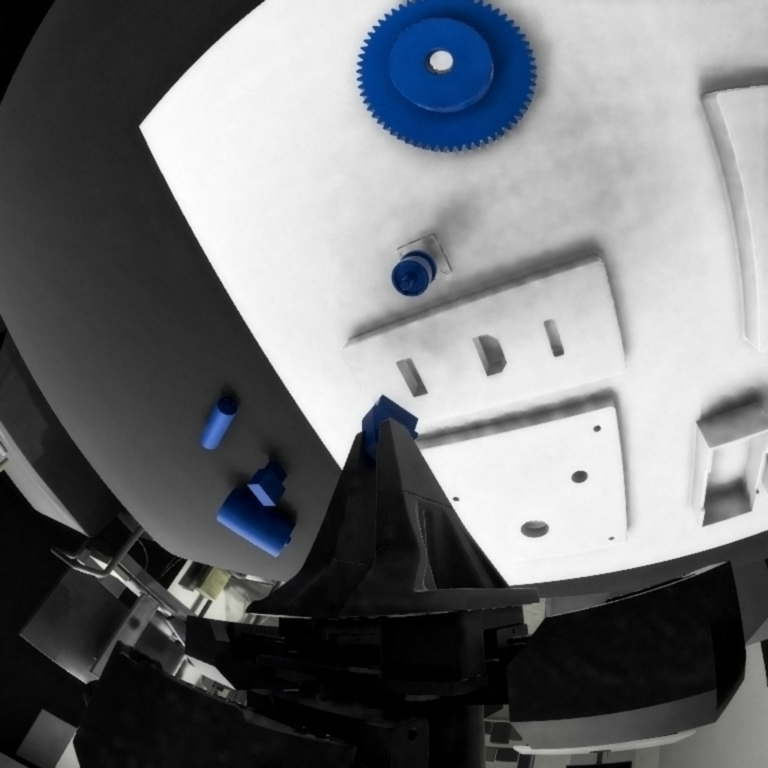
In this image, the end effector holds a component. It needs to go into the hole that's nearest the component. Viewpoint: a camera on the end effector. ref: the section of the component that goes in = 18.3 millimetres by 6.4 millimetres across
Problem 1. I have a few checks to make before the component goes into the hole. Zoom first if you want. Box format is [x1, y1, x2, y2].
[360, 350, 460, 450]
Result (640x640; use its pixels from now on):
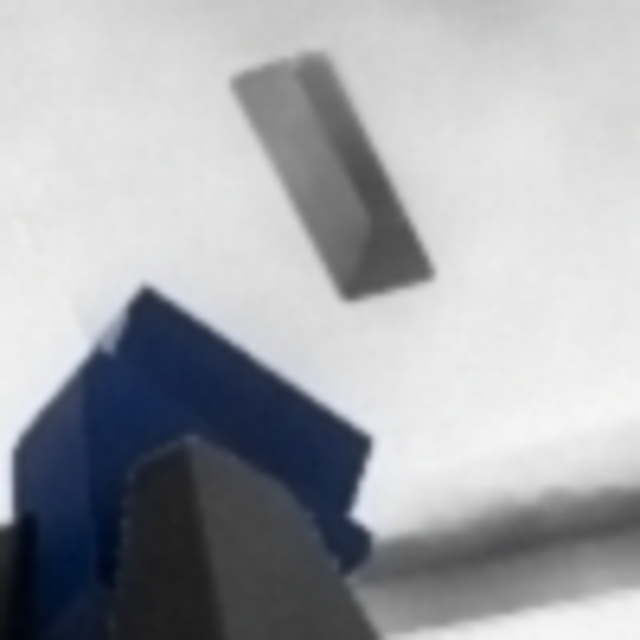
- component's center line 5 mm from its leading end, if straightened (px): (213, 437)
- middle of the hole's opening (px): (333, 179)

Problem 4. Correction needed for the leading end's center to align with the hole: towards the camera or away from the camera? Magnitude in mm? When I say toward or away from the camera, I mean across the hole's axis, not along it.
towards, 5 mm

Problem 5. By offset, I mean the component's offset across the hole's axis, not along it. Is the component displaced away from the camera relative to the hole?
Yes

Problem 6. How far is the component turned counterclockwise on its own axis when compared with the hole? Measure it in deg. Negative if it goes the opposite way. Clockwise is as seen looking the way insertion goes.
30.3

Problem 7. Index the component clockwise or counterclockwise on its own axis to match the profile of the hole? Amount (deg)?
clockwise, 30.3°
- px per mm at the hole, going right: 14.3
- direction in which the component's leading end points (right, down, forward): [0.26, -0.54, 0.80]
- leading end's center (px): (234, 391)
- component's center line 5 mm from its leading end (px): (215, 438)
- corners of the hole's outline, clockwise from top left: (225, 77), (322, 47), (437, 278), (342, 303)
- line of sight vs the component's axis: 40.1°
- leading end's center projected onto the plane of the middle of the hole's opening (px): (304, 233)
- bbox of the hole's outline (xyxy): [225, 47, 437, 303]
